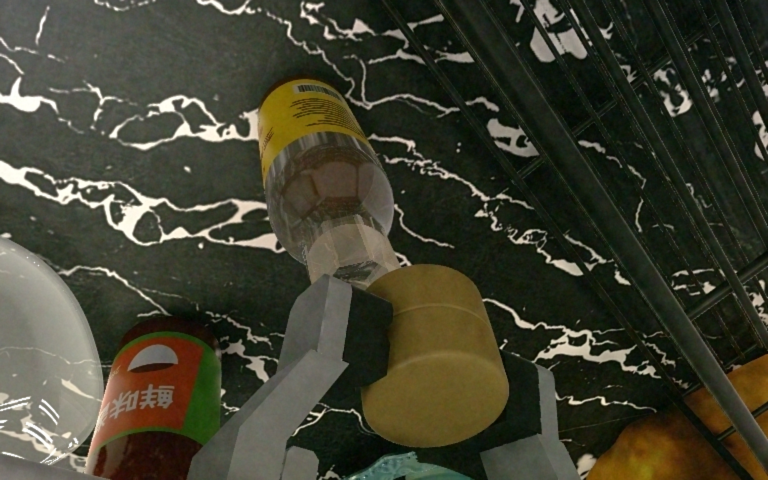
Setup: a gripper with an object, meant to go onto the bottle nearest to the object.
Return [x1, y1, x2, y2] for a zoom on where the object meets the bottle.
[250, 160, 540, 450]
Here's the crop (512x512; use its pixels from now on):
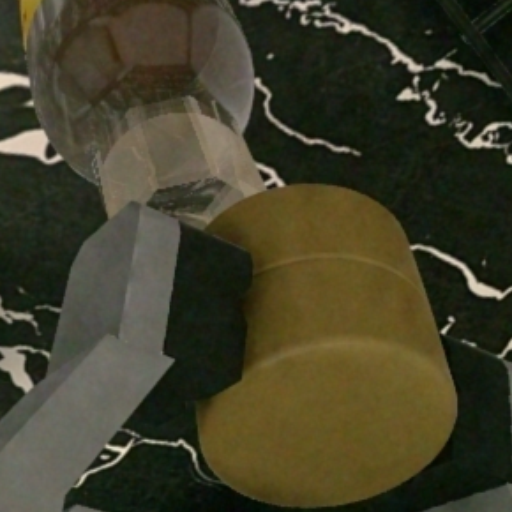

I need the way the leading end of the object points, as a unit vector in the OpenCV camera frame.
[-0.10, -0.60, 0.79]

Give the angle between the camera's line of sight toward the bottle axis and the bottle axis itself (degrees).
35 deg

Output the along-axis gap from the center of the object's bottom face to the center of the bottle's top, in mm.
14 mm

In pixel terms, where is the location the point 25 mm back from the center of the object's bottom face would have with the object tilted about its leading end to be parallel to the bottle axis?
[353, 397]

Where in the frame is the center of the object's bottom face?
[296, 269]

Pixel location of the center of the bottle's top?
[196, 242]

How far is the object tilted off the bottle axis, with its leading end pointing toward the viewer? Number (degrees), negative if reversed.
7

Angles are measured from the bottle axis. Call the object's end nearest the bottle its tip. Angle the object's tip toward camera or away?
away

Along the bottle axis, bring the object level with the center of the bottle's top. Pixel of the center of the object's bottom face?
[271, 214]

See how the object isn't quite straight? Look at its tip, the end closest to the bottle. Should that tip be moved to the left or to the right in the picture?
Left

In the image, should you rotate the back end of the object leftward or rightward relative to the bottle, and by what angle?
Rightward, 8°
